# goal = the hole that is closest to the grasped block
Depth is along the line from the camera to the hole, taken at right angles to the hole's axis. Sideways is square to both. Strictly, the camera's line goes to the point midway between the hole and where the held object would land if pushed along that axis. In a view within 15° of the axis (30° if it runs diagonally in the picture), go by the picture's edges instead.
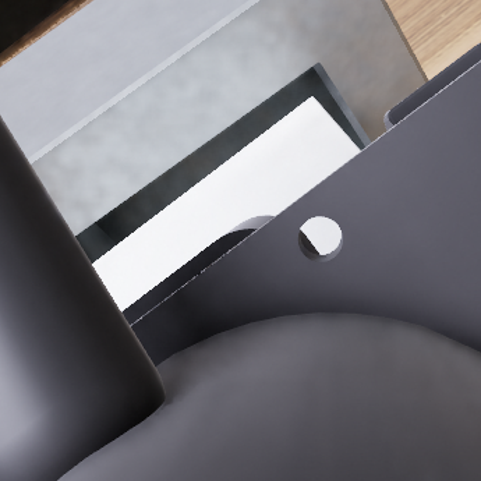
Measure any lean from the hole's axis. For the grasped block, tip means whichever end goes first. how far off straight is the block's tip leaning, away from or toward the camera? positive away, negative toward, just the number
+5°

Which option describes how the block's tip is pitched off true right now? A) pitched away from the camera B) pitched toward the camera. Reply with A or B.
A

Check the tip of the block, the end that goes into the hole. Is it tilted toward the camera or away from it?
Away from it

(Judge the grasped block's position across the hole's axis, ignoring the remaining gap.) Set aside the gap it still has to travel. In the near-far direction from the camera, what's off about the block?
It's too far from the camera.

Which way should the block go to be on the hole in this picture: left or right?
right

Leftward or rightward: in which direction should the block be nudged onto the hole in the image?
Rightward

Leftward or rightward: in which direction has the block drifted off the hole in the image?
Leftward
